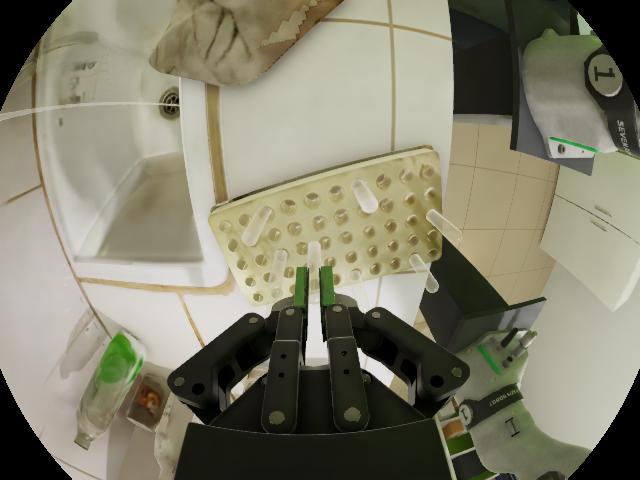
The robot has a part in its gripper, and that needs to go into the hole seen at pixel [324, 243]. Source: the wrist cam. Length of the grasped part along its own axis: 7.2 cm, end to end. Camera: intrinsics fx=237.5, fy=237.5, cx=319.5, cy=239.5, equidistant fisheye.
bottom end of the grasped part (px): [314, 246]
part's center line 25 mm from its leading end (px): [314, 261]
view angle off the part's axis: 27 degrees
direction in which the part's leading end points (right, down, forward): [-0.02, -0.43, 0.90]
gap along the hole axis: 11.4 mm
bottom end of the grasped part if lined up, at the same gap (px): [325, 250]

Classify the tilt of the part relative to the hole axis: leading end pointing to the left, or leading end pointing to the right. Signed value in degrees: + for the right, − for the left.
0

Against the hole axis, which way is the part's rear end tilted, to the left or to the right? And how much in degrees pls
0 degrees

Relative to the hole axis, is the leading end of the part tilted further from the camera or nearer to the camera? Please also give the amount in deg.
1 degree further

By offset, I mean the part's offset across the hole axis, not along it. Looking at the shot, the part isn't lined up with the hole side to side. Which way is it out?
Left

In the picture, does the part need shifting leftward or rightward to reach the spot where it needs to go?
It needs shifting rightward.

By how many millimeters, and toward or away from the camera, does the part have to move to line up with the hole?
3.7 mm away from the camera.

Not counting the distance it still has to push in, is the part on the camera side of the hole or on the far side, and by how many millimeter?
On the camera side, 3.7 mm.
